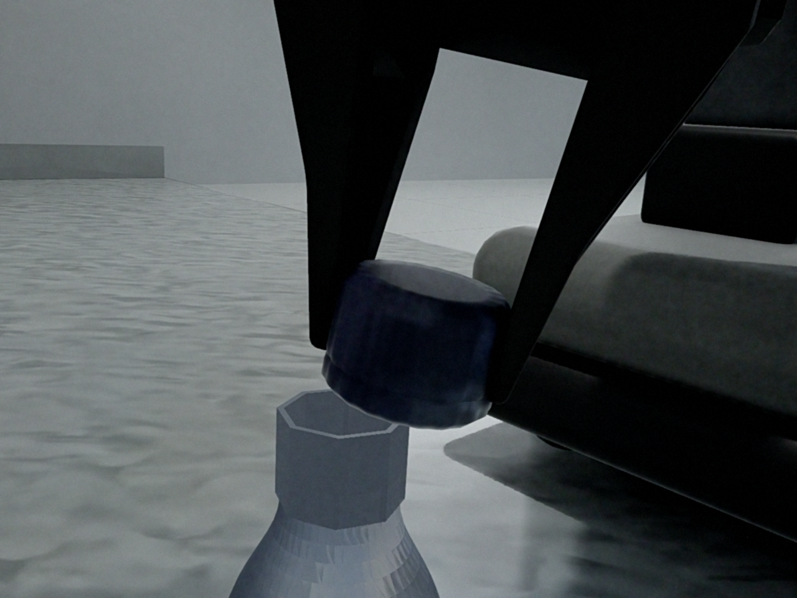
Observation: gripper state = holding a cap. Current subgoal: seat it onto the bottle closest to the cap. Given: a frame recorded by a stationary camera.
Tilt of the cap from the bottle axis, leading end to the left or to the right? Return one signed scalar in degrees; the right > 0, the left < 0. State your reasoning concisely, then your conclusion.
Leading end at (404, 394)
20 mm back along its center line: (426, 301)
If it were straight, that would be at (410, 298)
The difference has a component of 16.3 px to the right
At about 5.13 px/mm, that's 16.3 / 5.13 = 3.2 mm
Its rear end leans asin(3.2 / 20) = 9° that way, so its leading end points to the left
Answer: -9

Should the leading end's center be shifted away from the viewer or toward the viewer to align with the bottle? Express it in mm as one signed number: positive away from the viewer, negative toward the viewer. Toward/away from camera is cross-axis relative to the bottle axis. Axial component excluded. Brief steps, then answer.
Leading end at (404, 394), bottle at (343, 410)
Gap along the axis ≈ 9.9 mm
Pushed straight on, it lands at (401, 440)
Its miss has a component of 26.5 px toward the viewer
Scale that way ≈ 1.88 px/mm
Offset = 26.5 / 1.88 = 14.1 mm
Answer: 14.1

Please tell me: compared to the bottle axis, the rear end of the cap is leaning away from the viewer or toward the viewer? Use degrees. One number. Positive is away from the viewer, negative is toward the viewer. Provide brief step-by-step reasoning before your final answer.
If it were straight, the cap would be seen about 69° from end-on
It's seen about 68° from end-on
Its rear end leans 69 - 68 = 1° toward the viewer, so its leading end points away from the viewer
Answer: -1

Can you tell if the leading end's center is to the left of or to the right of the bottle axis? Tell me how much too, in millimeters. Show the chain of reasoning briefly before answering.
Leading end at (404, 394), bottle at (343, 410)
Gap along the axis ≈ 9.9 mm
Pushed straight on, it lands at (401, 440)
Its miss has a component of 59.0 px to the right
Scale that way ≈ 4.69 px/mm
Offset = 59.0 / 4.69 = 12.6 mm
Answer: Right, 12.6 mm
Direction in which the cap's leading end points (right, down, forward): [-0.22, 0.94, 0.25]
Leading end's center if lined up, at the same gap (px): (345, 368)
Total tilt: 9°
